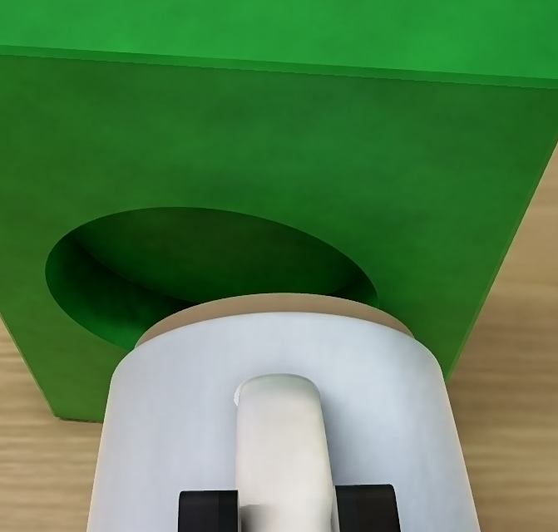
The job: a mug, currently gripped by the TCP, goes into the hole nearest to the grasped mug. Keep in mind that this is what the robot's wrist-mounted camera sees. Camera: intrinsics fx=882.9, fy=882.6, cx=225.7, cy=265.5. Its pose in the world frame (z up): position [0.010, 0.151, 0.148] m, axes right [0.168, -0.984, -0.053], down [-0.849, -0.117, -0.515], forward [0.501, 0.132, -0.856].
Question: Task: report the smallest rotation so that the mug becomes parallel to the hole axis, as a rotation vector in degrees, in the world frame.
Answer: [0, 0, -7]
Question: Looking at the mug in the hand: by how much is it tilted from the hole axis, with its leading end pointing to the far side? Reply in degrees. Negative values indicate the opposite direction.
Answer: 1
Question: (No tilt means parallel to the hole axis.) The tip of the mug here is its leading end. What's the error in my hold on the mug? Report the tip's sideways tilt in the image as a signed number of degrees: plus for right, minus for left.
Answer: -7°
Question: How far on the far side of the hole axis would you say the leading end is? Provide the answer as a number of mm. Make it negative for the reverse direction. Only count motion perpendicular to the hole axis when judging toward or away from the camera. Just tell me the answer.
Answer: 4.6
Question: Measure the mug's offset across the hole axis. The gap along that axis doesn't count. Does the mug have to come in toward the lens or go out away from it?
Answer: in
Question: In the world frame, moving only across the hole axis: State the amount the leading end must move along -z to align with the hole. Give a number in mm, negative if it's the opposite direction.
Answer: -6.2
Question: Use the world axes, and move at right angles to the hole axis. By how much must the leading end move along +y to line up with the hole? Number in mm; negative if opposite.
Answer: 16.8
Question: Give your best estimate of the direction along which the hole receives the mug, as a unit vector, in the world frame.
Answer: [1.00, 0.05, 0.00]
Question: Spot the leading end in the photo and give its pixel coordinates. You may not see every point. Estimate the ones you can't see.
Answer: (274, 360)
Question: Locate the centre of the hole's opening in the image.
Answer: (210, 302)
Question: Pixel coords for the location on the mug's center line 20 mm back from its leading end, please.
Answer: (277, 437)
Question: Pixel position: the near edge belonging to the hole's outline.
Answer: (215, 209)
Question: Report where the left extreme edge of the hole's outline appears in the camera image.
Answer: (46, 283)
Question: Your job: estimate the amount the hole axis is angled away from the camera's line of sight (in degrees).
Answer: 62
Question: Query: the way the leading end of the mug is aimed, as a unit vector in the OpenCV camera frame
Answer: [-0.01, -0.86, 0.51]
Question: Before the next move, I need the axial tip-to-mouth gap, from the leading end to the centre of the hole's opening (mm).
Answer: 11.6
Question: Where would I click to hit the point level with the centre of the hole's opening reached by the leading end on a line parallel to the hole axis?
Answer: (277, 319)
